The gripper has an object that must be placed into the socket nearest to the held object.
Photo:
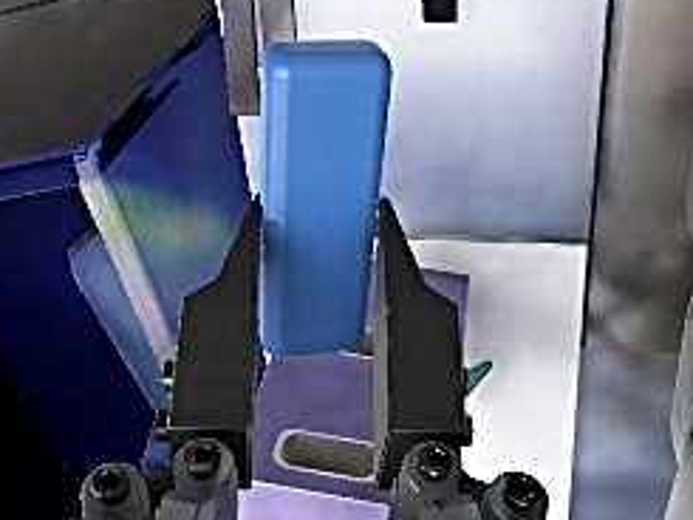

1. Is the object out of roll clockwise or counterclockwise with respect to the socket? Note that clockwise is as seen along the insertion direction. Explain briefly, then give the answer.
Across its leading end, its midline runs from (265, 351) to (356, 340)
Matched to the socket, that would run from (265, 339) to (358, 353)
So it's rolled about 24° counterclockwise
Answer: Counterclockwise
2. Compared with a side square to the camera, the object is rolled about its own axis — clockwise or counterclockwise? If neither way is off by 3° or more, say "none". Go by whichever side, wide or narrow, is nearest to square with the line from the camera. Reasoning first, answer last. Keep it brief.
Across its leading end, its midline runs from (265, 351) to (356, 340)
Square to the camera, that would run from (264, 343) to (358, 349)
So it's rolled about 16° counterclockwise
Answer: Counterclockwise
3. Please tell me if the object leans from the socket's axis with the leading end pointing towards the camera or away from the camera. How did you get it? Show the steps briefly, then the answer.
If it were straight, the object would be seen about 53° from end-on
It's seen about 51° from end-on
Its back end leans 53 - 51 = 2° towards the camera, so its leading end points away from the camera
Answer: Away
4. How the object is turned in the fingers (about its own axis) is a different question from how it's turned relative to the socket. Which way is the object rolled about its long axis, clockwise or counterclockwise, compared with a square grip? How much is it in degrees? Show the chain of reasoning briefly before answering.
Across its leading end, its midline runs from (265, 351) to (356, 340)
Square in the fingers, that would run from (264, 344) to (358, 347)
So it's rolled about 13° counterclockwise
Answer: 13° counterclockwise
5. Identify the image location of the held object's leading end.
(311, 346)
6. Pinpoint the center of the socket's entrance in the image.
(329, 454)
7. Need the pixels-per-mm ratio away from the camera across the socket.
2.9
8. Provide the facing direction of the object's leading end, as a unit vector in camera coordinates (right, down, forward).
[-0.06, 0.78, 0.63]
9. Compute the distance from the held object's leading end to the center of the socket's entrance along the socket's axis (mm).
33.2
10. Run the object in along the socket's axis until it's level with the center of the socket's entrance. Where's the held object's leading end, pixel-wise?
(302, 452)
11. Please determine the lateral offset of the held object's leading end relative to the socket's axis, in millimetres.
6.7
